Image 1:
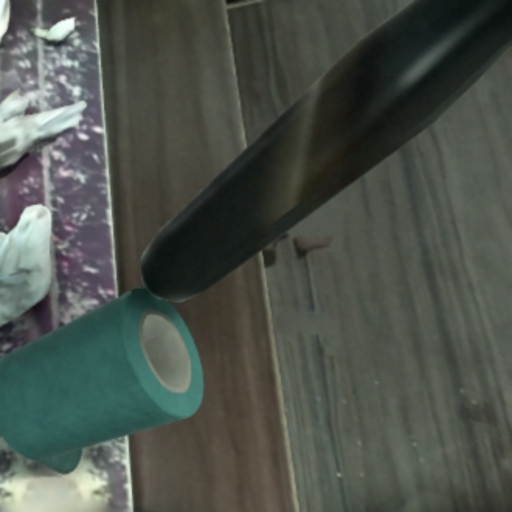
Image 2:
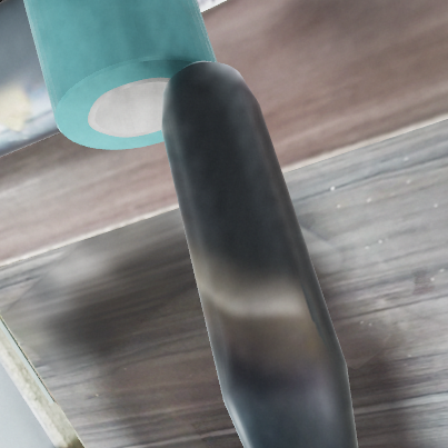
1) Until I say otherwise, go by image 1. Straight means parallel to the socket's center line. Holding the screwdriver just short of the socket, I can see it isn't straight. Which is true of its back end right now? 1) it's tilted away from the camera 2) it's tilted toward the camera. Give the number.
2

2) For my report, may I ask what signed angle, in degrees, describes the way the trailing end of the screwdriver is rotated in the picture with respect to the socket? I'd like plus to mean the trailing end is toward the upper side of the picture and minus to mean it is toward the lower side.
+11°

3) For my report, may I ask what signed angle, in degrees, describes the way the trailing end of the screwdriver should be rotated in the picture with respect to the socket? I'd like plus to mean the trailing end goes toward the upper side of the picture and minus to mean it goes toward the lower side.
-11°

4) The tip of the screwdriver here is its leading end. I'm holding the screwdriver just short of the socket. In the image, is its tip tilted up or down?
Down

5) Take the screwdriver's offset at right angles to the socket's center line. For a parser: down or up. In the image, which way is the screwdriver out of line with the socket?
up

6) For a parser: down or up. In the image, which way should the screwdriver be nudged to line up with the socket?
down

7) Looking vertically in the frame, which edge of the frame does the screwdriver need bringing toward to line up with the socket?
The bottom edge
